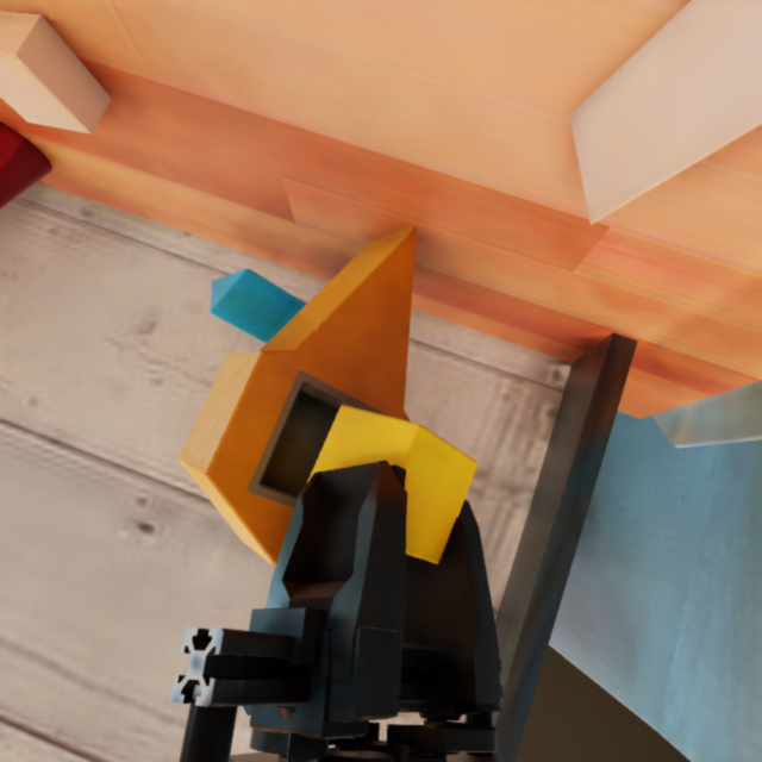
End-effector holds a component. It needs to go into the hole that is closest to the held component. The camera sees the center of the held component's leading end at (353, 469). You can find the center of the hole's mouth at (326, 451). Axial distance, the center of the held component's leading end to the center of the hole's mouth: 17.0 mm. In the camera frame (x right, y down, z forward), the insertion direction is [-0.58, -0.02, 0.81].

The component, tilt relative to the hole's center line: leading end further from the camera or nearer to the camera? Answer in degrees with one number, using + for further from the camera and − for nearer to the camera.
-12
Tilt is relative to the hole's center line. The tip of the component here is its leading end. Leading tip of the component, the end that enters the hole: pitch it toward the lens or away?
Away
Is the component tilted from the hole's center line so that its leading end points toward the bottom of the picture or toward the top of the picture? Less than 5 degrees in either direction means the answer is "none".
none
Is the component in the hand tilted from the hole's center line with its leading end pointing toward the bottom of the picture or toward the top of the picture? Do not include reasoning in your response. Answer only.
Up
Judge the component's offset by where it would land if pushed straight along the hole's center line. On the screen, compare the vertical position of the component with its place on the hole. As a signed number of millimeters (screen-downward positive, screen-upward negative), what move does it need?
-2.8 mm
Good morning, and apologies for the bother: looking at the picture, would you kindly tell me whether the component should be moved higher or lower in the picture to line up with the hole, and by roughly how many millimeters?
Higher, by 2.8 mm
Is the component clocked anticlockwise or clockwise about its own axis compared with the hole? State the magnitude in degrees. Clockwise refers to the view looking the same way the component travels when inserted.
Clockwise, 1 degree
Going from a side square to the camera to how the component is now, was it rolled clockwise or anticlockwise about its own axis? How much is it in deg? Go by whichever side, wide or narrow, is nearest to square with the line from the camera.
Clockwise, 3 degrees
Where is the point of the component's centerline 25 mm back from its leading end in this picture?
(419, 494)
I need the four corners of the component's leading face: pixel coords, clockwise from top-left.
(340, 403), (401, 439), (365, 528), (295, 504)
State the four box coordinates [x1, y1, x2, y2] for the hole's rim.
[257, 380, 384, 518]
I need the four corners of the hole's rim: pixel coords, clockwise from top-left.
(303, 380), (384, 422), (348, 518), (257, 485)
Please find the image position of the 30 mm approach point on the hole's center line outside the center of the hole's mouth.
(381, 466)
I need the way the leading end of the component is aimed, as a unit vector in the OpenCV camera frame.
[-0.71, -0.13, 0.69]
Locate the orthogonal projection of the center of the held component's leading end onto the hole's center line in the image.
(355, 459)
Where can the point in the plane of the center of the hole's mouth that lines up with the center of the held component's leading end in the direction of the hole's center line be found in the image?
(324, 460)
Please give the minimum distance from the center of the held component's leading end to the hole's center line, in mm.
2.8 mm
